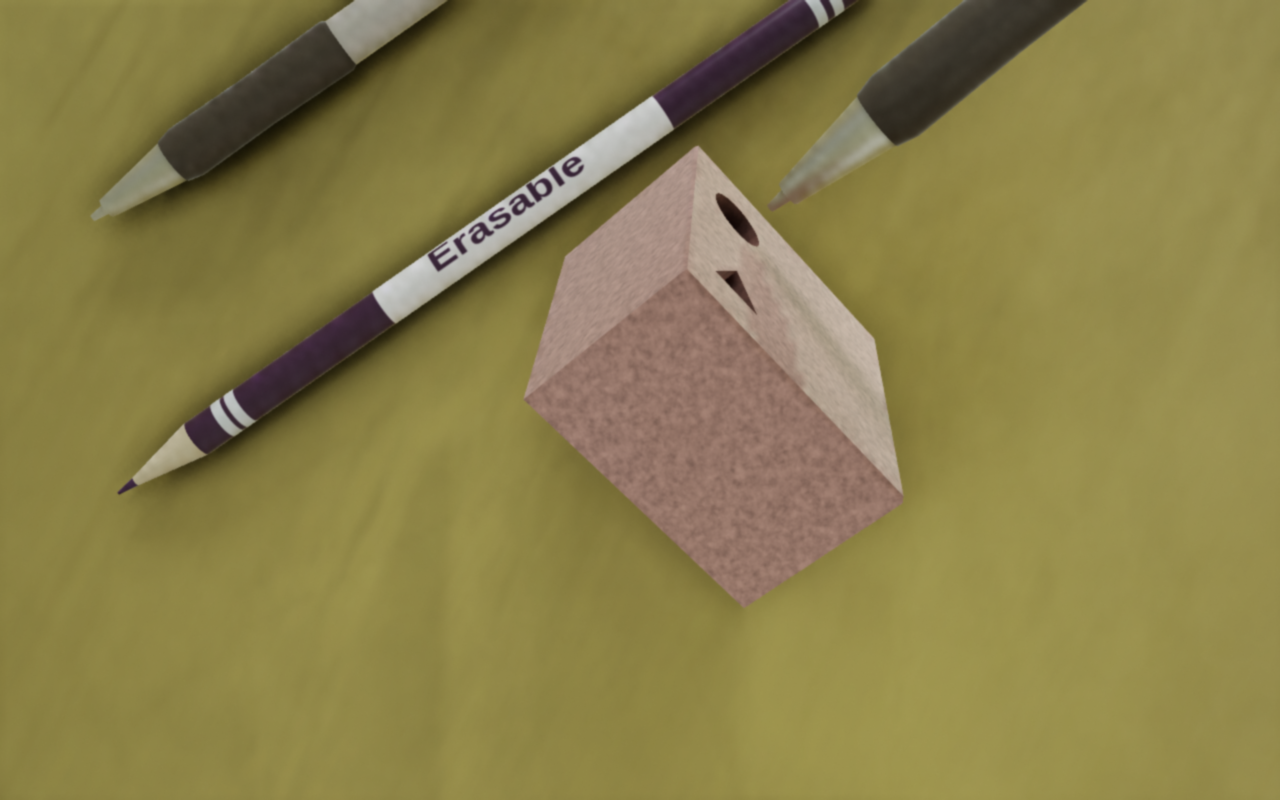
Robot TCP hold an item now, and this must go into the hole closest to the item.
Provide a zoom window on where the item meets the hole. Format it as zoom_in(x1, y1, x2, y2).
zoom_in(690, 30, 980, 320)
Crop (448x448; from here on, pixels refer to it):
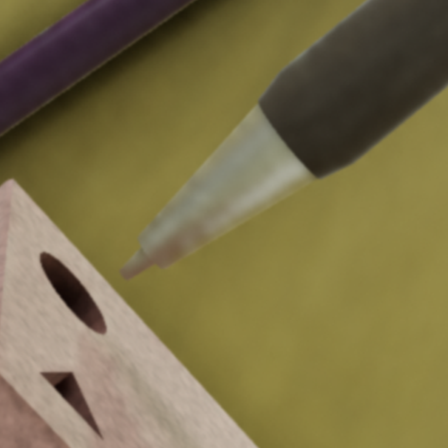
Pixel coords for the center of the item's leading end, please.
[123, 275]
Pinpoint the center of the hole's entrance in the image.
[73, 293]
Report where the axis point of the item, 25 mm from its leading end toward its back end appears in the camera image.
[348, 89]
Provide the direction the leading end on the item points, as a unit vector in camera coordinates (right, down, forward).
[-0.73, 0.58, 0.37]
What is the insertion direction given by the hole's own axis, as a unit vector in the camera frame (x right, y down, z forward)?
[-0.74, 0.56, 0.38]
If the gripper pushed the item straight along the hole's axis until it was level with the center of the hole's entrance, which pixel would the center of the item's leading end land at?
[82, 308]
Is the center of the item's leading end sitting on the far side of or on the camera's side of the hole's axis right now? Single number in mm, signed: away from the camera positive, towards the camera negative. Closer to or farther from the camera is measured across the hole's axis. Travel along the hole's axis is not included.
-0.9
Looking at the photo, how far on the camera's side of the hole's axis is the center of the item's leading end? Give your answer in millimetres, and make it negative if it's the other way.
0.9
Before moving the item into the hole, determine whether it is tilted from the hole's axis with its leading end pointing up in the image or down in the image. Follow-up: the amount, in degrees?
down, 1°
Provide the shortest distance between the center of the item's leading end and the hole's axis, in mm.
1.8 mm
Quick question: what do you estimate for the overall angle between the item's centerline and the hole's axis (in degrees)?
1°
